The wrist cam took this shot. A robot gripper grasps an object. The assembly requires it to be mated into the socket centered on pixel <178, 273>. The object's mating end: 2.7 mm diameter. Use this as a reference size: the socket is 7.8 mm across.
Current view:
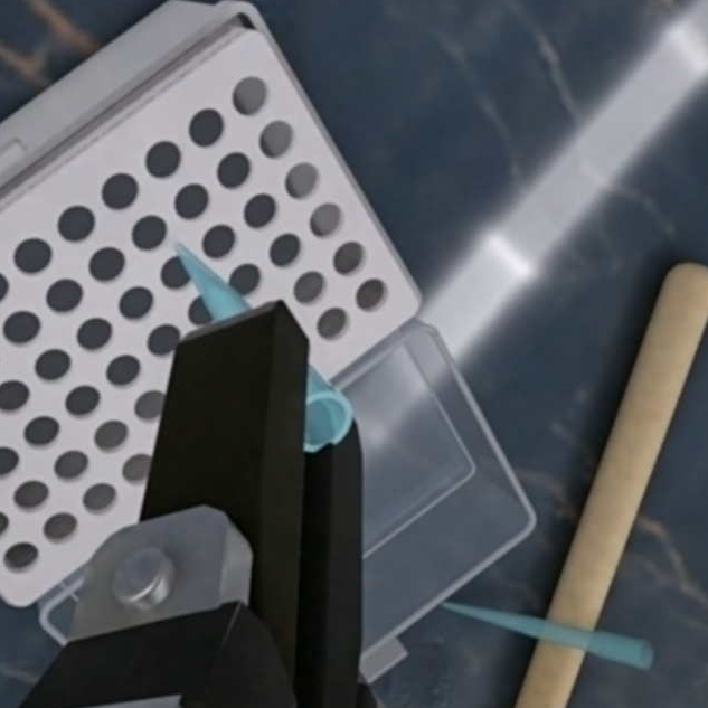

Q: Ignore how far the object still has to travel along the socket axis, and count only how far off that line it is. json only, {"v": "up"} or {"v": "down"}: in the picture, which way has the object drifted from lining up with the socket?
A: {"v": "up"}
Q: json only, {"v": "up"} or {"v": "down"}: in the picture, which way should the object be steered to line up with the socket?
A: {"v": "down"}
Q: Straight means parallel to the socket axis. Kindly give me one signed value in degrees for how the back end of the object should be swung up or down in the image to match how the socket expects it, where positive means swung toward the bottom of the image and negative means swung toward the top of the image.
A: -4°
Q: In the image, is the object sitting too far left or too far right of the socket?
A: Left
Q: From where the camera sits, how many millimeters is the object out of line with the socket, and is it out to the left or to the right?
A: 0.8 mm, to the left
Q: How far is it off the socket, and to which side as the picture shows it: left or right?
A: 0.8 mm to the left
